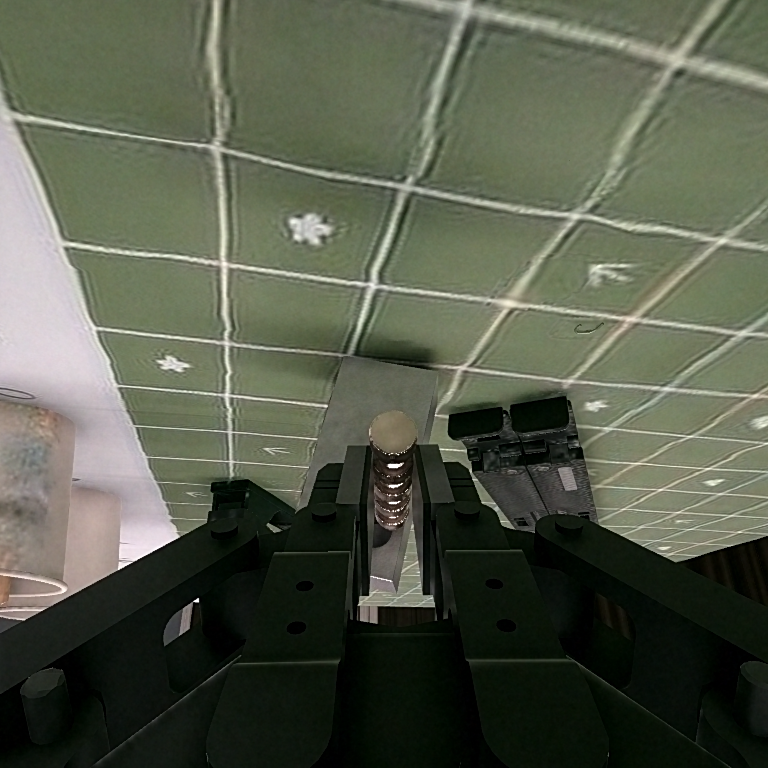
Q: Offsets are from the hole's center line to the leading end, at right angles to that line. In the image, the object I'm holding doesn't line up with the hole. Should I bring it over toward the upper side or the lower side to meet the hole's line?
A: lower
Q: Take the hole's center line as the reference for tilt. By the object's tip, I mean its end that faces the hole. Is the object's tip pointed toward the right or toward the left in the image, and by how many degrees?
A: Toward the left, 4°
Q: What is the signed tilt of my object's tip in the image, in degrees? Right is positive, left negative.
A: -4°
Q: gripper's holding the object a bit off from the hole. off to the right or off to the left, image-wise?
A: to the right
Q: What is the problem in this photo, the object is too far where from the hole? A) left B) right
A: B
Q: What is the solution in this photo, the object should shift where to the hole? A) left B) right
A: A
